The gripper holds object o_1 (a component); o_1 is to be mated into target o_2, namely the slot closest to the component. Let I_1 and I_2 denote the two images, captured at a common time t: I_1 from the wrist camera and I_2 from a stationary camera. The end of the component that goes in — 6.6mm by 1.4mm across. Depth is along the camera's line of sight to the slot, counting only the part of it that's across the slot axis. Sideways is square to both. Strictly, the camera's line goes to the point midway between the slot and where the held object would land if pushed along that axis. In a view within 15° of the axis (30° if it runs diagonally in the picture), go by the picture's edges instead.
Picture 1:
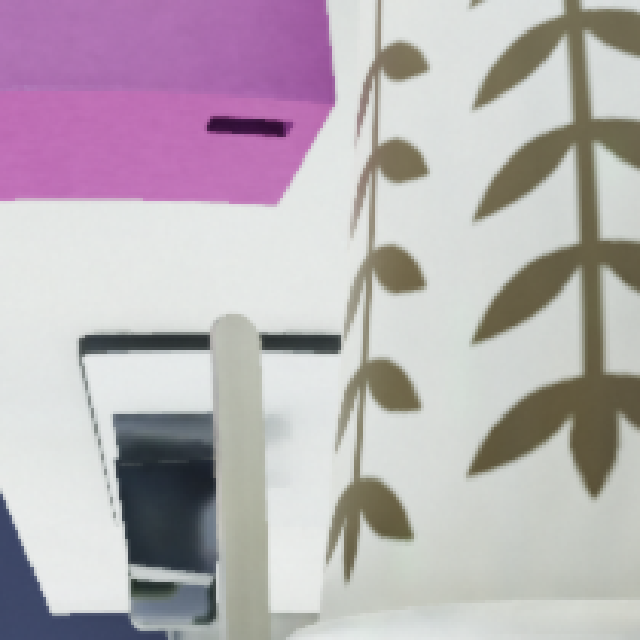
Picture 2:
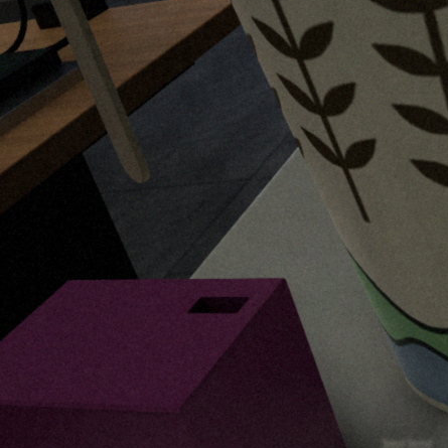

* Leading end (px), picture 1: (234, 314)
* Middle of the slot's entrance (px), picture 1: (249, 126)
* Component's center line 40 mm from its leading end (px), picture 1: (245, 631)
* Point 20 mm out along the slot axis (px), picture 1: (258, 267)
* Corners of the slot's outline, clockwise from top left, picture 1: (210, 115), (294, 121), (286, 137), (204, 132)
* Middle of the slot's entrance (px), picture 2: (218, 305)
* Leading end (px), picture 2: (141, 181)
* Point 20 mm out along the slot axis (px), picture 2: (177, 203)
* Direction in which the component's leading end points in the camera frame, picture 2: [0.20, 0.85, 0.49]
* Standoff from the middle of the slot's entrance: 25.5 mm
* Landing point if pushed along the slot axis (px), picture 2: (197, 313)
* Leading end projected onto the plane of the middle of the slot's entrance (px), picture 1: (223, 133)

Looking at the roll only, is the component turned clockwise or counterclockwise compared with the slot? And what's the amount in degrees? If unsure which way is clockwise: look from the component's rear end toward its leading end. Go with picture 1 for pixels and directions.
Clockwise, 26°

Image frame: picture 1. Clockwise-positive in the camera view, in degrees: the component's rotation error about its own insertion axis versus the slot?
26°

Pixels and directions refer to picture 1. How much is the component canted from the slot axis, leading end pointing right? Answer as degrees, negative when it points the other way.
0

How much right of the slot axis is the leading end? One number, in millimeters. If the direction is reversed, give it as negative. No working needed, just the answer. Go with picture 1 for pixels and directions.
-3.2

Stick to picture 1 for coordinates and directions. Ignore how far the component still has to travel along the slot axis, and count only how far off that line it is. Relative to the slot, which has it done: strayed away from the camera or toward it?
away

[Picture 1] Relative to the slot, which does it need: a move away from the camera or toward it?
toward

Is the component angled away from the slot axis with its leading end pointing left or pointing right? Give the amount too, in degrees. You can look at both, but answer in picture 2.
0°
